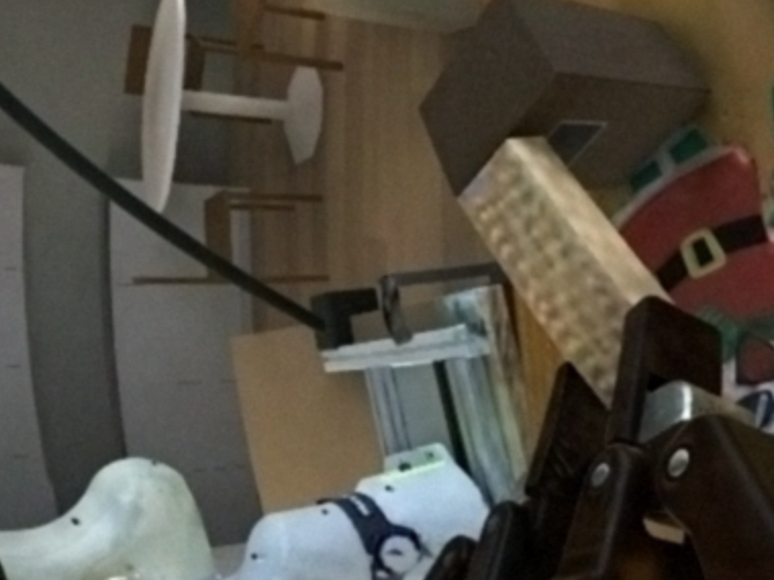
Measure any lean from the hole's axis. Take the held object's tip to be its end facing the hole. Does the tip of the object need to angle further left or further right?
Further right
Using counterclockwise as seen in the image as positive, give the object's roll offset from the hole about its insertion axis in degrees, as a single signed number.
-4.8
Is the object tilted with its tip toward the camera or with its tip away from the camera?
It's tilted 5.5° with its tip toward the camera.
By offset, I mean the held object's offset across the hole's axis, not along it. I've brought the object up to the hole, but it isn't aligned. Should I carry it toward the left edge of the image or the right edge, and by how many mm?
The right edge, 15.3 mm
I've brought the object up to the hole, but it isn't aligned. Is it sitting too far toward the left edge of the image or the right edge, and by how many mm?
The left edge, 15.3 mm
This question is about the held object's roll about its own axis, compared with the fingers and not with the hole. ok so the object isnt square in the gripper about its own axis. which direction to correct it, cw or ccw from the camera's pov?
ccw
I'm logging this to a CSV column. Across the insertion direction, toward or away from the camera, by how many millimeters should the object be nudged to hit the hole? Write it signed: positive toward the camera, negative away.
-15.2
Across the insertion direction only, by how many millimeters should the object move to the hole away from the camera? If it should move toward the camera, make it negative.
+15.2 mm
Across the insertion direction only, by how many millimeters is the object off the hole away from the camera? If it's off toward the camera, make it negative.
-15.2 mm
